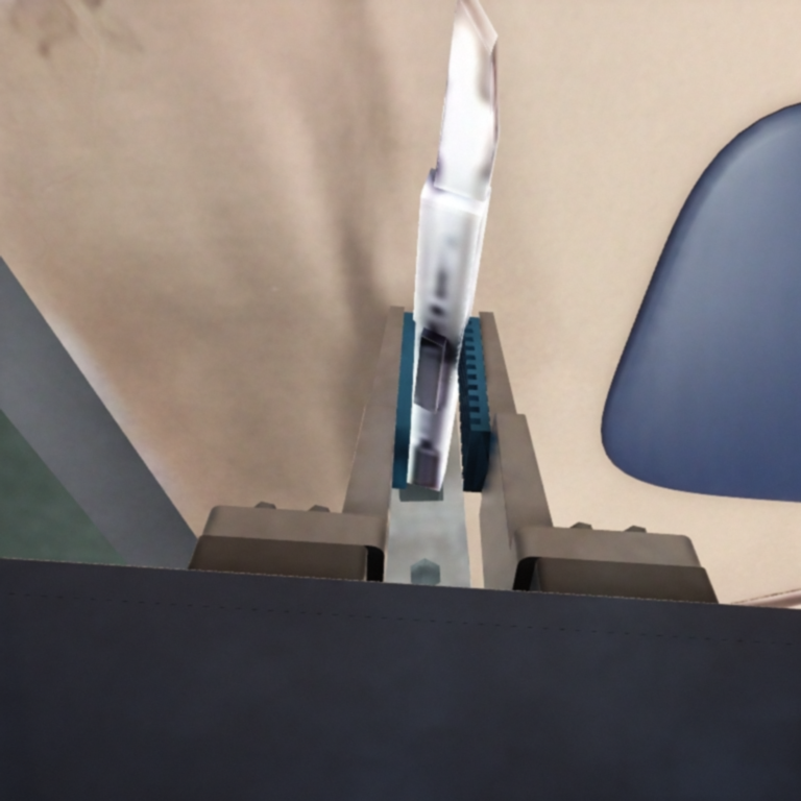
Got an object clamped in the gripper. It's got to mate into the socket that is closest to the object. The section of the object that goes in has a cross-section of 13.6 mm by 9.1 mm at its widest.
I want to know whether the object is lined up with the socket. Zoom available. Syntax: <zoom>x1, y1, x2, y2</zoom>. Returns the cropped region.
<zoom>370, 370, 500, 500</zoom>
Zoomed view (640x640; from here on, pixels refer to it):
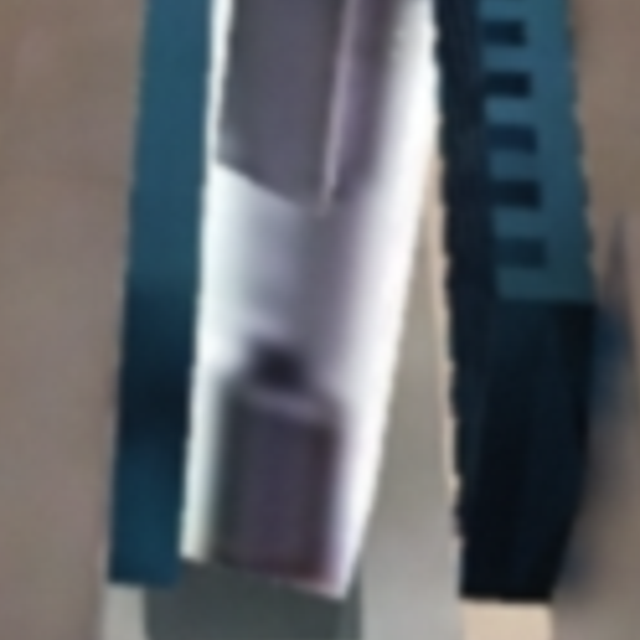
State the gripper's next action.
Roll the object 17 degrees anticlockwise, as seen from its tail end. Then push it straight in.
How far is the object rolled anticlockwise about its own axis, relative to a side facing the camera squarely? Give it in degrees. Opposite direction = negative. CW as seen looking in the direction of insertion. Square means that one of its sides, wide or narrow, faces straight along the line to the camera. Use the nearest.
-8
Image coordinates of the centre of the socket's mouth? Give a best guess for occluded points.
(251, 577)
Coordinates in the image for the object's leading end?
(263, 527)
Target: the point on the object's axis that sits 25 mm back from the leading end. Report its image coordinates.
(287, 346)
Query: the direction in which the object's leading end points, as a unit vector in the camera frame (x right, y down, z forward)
[-0.03, 0.55, 0.83]
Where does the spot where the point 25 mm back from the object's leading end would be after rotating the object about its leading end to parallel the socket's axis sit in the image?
(281, 341)
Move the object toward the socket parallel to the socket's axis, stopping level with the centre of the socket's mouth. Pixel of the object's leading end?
(259, 573)
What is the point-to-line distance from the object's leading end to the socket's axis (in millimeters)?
0.7
